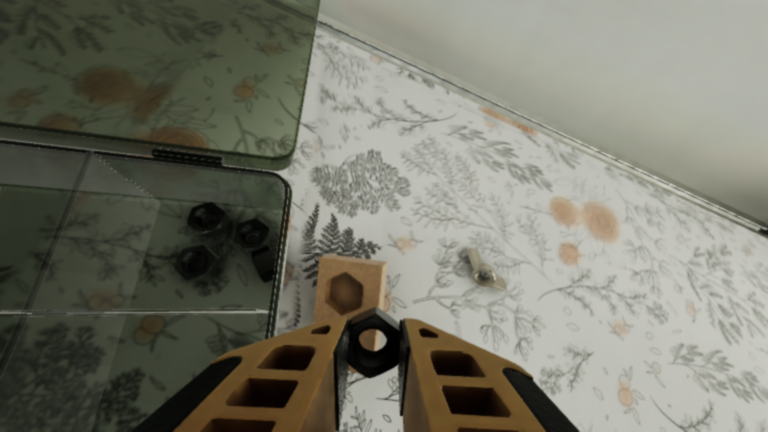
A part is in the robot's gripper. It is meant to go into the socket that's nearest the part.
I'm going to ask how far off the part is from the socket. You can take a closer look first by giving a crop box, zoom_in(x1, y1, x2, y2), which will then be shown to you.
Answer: zoom_in(270, 172, 530, 432)
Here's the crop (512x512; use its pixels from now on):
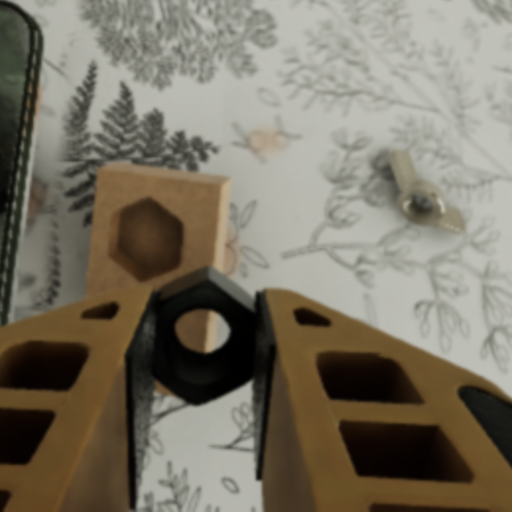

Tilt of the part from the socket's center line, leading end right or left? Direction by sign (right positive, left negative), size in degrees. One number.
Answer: -12

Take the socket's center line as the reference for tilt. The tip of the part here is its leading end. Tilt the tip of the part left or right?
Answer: Right

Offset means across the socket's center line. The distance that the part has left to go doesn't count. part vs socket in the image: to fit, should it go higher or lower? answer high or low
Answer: high

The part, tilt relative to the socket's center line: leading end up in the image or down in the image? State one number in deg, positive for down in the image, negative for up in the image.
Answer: 5

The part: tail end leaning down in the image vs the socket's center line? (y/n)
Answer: no

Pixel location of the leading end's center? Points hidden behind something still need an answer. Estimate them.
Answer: (203, 320)

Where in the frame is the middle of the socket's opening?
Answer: (145, 239)

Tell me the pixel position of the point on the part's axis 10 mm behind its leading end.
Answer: (201, 343)

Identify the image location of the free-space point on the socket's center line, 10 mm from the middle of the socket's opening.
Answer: (130, 251)

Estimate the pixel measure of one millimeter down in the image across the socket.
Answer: 4.0

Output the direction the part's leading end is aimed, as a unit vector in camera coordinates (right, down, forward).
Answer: [-0.01, 0.09, 1.00]

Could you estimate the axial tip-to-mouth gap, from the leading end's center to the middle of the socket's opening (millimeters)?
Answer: 35.7 mm

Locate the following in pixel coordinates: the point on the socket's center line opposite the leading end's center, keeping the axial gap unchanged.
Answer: (80, 292)

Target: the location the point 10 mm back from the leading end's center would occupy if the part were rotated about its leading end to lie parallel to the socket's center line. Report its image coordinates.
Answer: (188, 347)

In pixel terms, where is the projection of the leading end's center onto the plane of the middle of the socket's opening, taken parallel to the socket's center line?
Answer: (236, 258)

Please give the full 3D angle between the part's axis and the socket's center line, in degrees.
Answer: 12°
